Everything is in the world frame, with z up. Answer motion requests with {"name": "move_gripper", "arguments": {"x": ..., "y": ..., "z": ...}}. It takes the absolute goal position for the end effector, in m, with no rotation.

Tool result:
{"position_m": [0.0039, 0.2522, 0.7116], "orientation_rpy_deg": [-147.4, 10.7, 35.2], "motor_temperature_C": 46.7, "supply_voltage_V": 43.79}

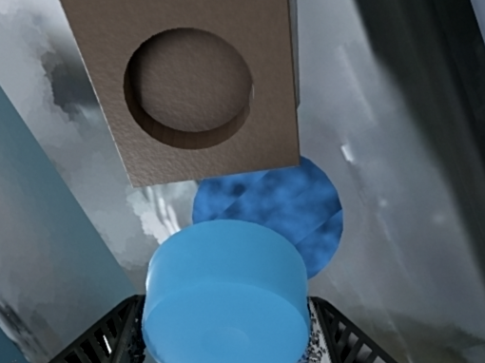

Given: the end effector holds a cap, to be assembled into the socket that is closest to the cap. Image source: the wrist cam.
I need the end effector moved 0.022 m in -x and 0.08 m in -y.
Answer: {"name": "move_gripper", "arguments": {"x": -0.0181, "y": 0.1722, "z": 0.7116}}
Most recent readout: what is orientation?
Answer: [-147.4, 10.7, 35.2]
